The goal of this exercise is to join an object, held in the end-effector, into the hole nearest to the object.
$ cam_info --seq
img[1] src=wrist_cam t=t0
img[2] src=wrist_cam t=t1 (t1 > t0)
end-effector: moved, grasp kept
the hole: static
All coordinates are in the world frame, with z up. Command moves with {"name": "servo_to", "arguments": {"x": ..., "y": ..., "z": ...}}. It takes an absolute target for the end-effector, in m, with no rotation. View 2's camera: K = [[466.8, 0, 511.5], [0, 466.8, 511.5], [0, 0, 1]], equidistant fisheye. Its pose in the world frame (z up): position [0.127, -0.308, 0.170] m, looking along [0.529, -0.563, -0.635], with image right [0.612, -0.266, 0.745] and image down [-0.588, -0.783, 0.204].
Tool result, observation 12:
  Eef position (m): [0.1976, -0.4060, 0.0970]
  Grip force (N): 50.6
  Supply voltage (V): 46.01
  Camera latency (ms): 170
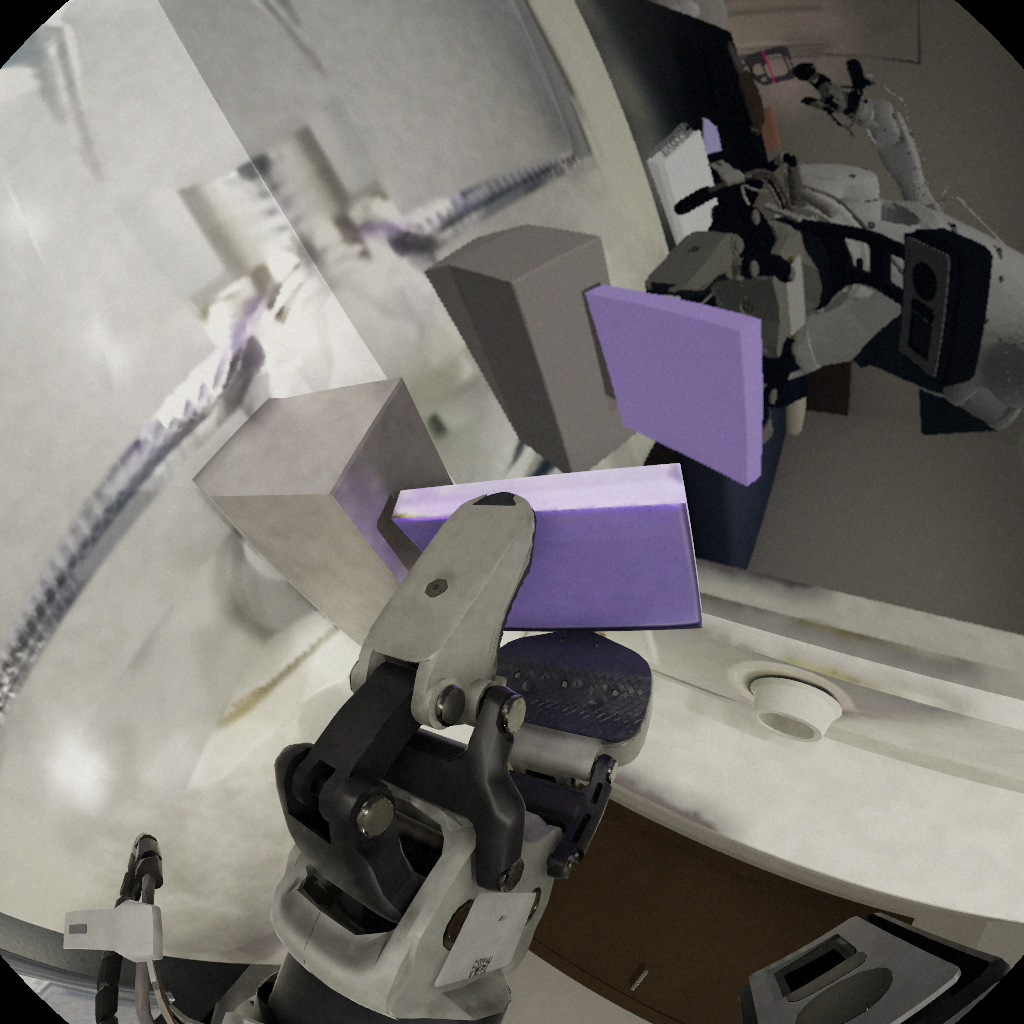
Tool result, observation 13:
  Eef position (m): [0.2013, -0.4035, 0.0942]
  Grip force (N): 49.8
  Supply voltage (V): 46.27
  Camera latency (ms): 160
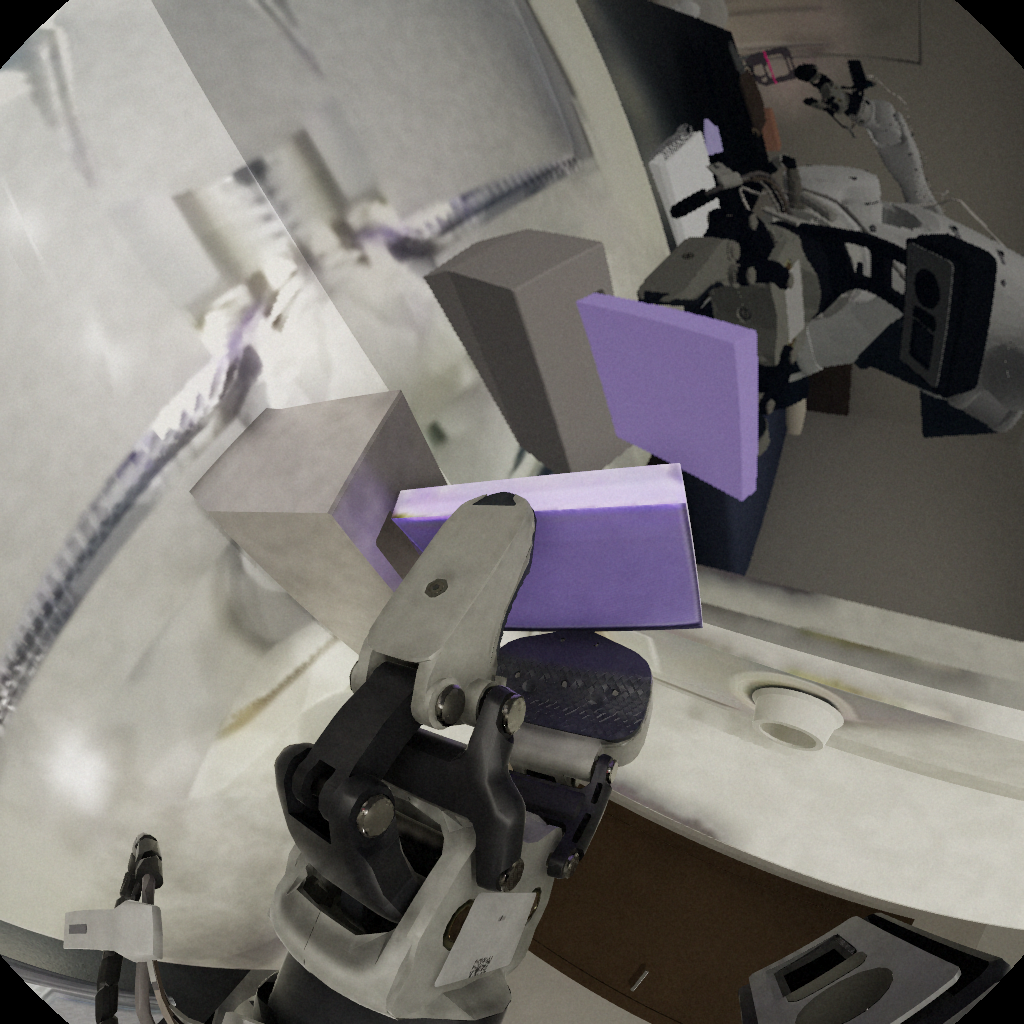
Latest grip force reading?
49.8 N
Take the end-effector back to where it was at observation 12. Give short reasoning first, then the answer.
Now at [0.2013, -0.4035, 0.0942]
Move by [-0.0037, -0.0025, 0.0028]
x: 0.2013 - 0.0037 = 0.1976
y: -0.4035 - 0.0025 = -0.4060
z: 0.0942 + 0.0028 = 0.0970
=> {"name": "servo_to", "arguments": {"x": 0.1976, "y": -0.4060, "z": 0.0970}}
